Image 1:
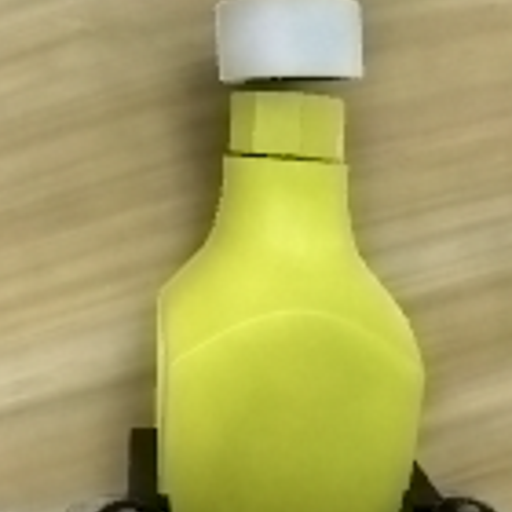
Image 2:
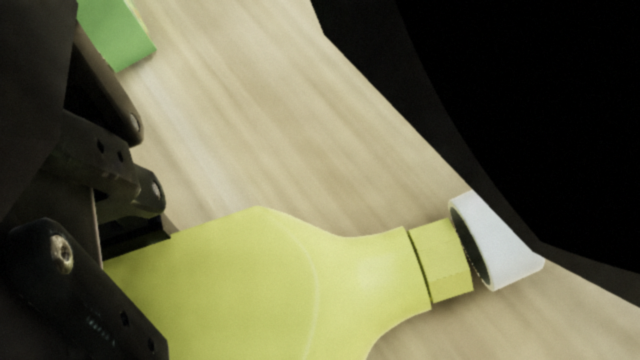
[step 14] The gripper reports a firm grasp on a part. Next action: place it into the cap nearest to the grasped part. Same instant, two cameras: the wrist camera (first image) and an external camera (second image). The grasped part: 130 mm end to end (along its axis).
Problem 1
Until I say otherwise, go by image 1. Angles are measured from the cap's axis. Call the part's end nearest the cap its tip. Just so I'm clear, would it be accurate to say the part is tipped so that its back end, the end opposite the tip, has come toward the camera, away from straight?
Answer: Yes

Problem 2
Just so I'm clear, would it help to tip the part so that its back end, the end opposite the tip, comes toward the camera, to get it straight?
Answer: No

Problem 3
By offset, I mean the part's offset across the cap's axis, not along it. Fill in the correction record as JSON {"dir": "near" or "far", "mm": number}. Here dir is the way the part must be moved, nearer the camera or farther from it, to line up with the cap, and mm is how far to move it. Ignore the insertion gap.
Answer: {"dir": "near", "mm": 2}

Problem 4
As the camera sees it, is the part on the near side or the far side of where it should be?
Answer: the far side

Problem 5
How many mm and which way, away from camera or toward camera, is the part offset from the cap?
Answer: 2 mm away from the camera.

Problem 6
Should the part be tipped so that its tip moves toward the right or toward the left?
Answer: Its tip should move toward the left.

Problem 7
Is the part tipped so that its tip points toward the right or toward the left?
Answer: Its tip points toward the right.

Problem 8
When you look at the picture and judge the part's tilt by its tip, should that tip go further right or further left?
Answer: The tip should go further left.
